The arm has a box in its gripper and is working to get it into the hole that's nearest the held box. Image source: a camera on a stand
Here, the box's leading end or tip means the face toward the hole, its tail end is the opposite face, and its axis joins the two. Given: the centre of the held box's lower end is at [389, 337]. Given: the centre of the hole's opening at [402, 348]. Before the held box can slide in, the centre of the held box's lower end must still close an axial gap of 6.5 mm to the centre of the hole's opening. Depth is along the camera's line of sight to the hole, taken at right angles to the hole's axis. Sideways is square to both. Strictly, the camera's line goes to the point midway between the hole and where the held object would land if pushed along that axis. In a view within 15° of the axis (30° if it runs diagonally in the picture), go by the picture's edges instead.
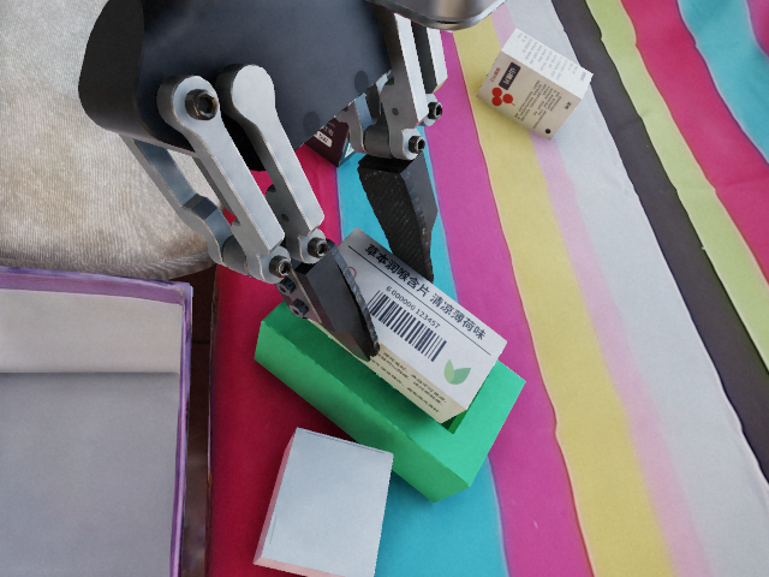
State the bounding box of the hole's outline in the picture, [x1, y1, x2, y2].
[309, 271, 490, 435]
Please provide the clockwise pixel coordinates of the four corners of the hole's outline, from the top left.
[356, 271], [490, 374], [453, 435], [309, 321]
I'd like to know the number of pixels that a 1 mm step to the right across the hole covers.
2.4
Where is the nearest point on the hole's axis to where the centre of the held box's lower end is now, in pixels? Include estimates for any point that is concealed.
[407, 342]
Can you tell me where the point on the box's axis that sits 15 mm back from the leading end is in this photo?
[399, 323]
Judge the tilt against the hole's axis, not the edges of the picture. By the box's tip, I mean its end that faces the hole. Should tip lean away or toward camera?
toward
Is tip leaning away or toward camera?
away
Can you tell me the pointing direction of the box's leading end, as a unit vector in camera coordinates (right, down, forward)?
[-0.25, 0.43, 0.87]
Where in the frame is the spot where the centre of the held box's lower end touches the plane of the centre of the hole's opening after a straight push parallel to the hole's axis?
[385, 343]
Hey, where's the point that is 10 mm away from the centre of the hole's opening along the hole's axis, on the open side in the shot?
[409, 338]
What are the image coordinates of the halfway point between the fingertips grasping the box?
[393, 322]
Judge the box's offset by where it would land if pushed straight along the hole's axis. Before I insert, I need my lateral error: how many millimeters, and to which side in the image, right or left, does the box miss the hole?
7.1 mm, left
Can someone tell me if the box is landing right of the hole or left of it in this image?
It's landing left of it.
